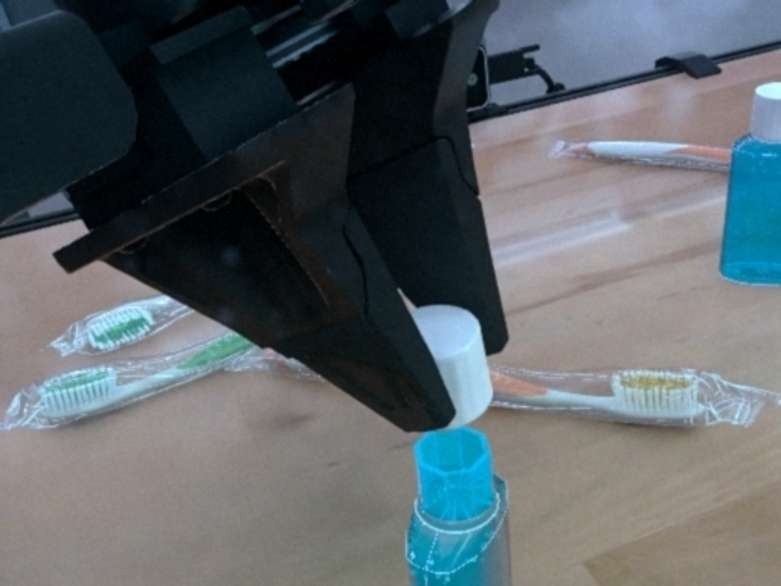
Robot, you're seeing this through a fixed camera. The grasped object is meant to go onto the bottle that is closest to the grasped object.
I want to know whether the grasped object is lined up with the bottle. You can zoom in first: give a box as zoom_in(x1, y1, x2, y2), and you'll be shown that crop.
zoom_in(290, 250, 550, 510)
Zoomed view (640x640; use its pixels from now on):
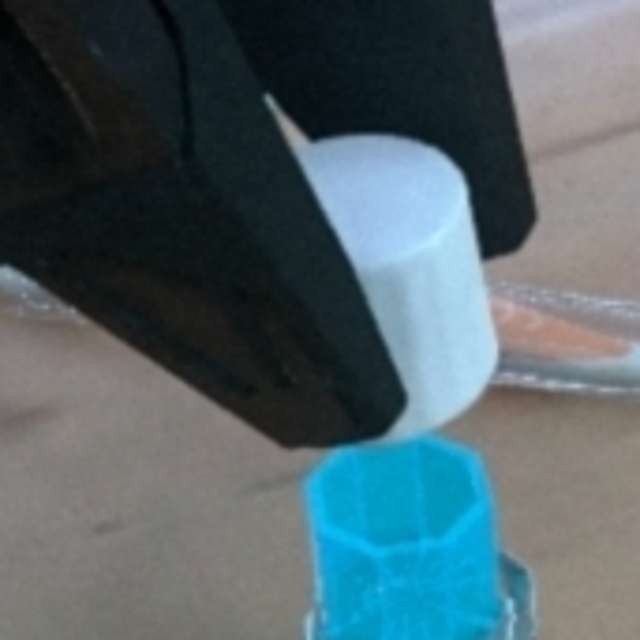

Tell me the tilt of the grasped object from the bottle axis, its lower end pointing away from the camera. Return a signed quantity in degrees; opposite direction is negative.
-1

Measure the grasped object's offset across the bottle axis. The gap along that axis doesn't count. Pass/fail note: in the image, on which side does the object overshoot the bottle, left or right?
Left

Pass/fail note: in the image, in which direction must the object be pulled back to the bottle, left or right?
Right
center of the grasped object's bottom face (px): (371, 367)
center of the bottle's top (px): (398, 491)
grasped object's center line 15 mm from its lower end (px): (344, 230)
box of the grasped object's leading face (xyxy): [247, 292, 497, 450]
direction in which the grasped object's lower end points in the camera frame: [0.19, 0.85, 0.49]
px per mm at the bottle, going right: 10.7
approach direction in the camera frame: [0.10, 0.85, 0.51]
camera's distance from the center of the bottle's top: 20.9 cm
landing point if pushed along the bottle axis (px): (382, 486)
